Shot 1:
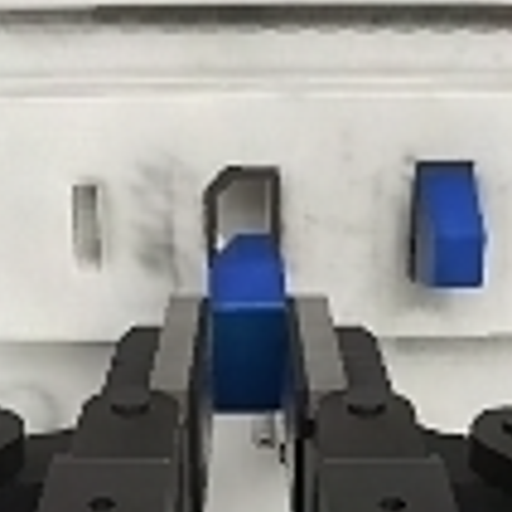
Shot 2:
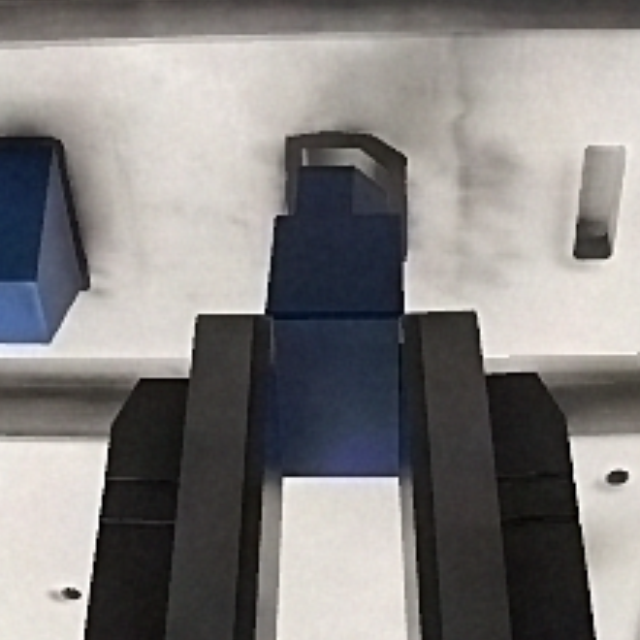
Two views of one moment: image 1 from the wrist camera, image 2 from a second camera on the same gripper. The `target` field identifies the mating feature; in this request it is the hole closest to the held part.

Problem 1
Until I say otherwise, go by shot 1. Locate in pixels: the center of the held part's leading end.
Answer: (244, 277)

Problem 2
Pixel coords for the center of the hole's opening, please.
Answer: (242, 226)

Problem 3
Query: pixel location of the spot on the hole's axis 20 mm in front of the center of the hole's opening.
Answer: (244, 274)

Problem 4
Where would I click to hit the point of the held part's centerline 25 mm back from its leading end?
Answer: (248, 360)

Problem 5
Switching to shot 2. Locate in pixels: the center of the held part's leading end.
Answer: (344, 234)

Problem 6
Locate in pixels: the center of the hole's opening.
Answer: (347, 211)

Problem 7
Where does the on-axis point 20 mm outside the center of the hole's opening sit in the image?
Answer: (345, 339)

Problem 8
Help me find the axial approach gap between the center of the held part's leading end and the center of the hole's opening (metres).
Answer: 0.0099 m

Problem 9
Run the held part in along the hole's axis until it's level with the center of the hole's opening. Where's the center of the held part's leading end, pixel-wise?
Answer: (344, 174)

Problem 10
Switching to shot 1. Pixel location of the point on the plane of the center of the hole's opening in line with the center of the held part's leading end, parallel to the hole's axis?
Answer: (243, 253)

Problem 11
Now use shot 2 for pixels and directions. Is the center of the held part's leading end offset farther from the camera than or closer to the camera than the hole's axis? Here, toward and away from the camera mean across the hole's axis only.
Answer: Closer

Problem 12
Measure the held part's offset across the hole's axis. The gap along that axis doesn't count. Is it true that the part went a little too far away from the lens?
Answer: No

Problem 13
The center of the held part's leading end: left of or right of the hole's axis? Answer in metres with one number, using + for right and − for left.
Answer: -0.0003

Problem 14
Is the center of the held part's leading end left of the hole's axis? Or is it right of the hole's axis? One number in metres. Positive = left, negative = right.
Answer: 0.0003

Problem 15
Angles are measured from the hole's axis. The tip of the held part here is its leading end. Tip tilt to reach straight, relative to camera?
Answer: 5° toward the camera.

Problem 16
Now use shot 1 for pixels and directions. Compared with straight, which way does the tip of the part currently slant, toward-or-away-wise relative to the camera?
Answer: Toward the camera
